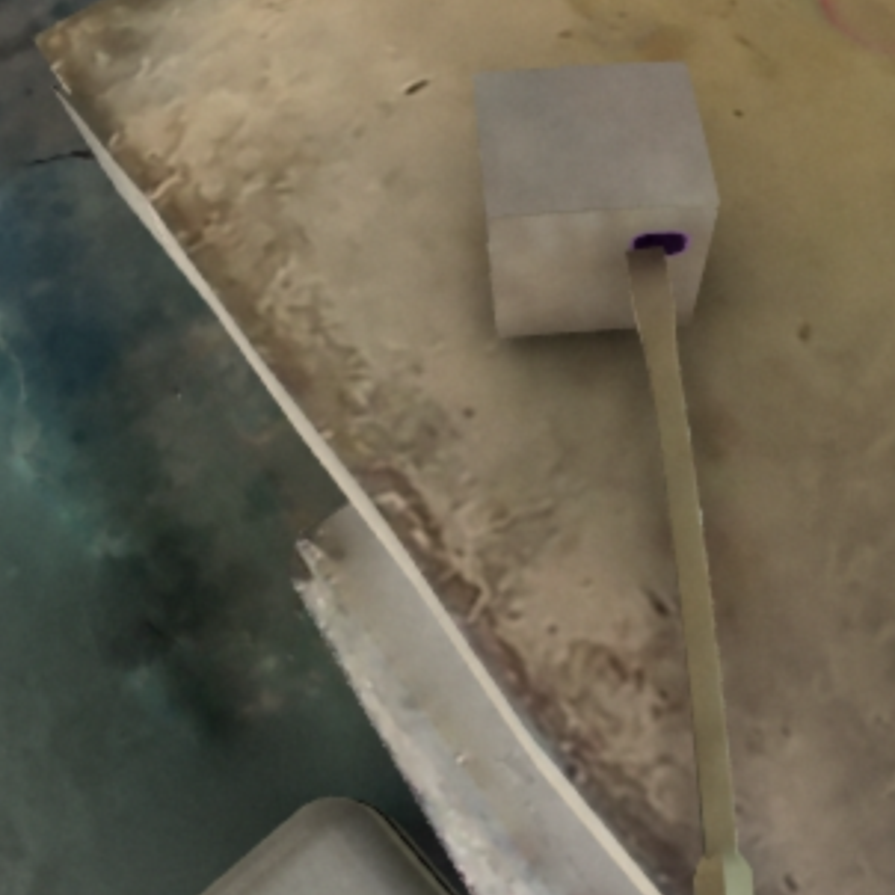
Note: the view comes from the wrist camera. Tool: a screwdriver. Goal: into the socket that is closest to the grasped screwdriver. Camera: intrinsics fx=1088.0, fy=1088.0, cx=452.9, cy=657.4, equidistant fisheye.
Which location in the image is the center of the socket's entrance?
(659, 244)
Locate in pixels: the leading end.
(644, 249)
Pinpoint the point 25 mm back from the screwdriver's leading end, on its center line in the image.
(661, 357)
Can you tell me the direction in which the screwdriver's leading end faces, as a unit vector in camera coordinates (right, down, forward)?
[-0.07, -0.98, 0.20]
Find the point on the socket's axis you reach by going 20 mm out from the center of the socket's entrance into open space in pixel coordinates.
(674, 328)
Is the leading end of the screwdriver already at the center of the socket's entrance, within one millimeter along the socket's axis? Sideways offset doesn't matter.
yes
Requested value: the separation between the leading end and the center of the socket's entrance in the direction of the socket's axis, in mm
0.6 mm
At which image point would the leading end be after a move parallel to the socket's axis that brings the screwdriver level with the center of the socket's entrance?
(643, 247)
